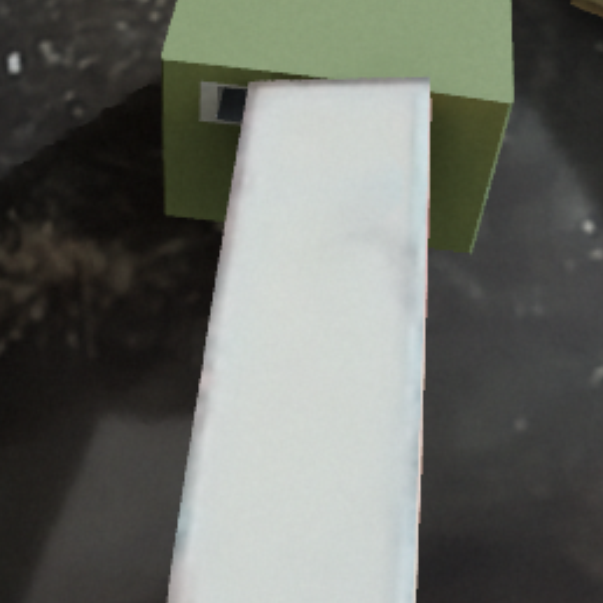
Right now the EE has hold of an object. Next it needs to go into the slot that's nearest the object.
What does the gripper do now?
Roll the object 10.5 degrees clockwise, as seen from its rear end. Move the object 4.6 mm left and 6.0 mm to the far side. Then slide it straight in.
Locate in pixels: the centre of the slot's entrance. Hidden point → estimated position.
(307, 113)
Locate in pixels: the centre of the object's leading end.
(340, 92)
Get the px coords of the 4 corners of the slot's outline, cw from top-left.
(217, 86), (401, 108), (395, 141), (216, 119)
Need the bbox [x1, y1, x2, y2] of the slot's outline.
[216, 86, 401, 141]
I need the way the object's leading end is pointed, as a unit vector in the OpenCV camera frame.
[0.08, -0.82, 0.56]
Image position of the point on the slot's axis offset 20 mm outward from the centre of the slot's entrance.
(293, 205)
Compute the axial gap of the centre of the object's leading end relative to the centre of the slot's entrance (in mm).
0.6
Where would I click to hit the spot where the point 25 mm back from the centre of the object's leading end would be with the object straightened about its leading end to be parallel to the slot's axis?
(325, 210)
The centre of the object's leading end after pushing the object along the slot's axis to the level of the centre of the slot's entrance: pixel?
(340, 90)
